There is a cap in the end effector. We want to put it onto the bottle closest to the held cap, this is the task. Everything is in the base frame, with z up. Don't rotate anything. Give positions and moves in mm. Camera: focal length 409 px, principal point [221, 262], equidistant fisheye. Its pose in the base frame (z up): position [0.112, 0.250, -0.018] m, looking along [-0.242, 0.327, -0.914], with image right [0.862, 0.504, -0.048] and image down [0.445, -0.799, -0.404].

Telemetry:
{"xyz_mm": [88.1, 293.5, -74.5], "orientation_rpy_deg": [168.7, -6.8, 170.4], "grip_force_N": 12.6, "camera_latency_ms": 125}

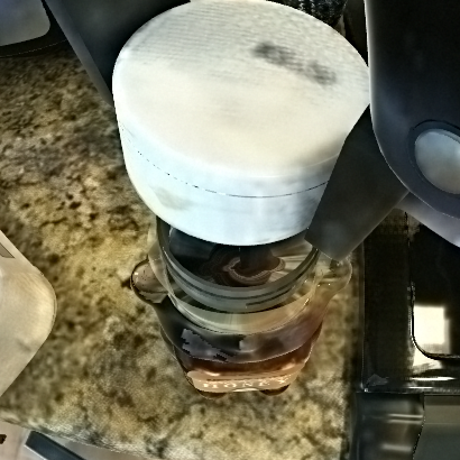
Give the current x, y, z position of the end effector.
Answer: [88.1, 293.5, -74.5]

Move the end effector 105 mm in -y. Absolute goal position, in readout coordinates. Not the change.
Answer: [88.1, 188.5, -74.5]
